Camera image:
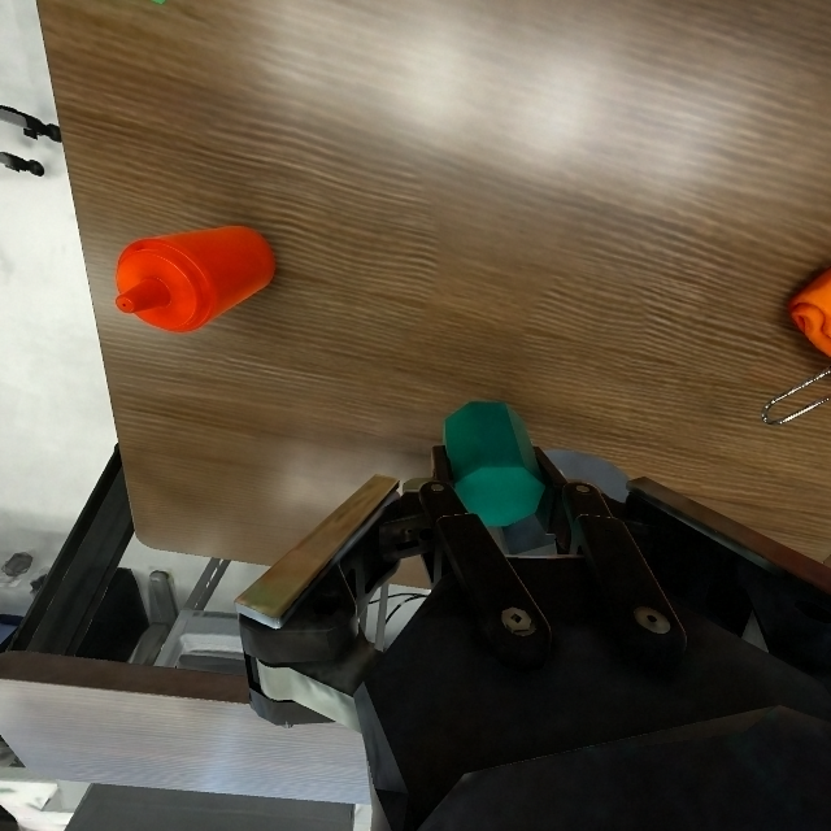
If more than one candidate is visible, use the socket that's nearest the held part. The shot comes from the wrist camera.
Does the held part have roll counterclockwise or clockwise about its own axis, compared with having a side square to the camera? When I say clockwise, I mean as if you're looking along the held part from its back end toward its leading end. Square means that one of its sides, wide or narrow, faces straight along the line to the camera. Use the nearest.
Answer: clockwise

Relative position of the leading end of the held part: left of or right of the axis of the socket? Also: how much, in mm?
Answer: left, 6 mm

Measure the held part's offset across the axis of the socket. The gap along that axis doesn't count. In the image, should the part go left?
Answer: No

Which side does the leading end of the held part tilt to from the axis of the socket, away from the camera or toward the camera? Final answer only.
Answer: away

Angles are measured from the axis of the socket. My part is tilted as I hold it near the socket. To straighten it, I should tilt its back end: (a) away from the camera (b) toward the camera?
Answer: a

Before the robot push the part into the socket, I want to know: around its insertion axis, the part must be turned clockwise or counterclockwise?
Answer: Counterclockwise
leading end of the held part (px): (512, 482)
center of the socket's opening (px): (535, 509)
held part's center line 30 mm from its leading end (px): (471, 449)
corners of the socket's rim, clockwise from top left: (487, 492), (560, 469), (598, 530), (505, 557)
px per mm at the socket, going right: 2.1

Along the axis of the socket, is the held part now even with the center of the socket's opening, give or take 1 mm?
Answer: no
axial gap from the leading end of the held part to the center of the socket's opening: 20 mm
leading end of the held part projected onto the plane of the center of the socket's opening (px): (523, 511)
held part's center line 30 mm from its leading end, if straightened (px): (492, 431)
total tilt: 22.7 degrees
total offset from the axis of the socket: 6 mm
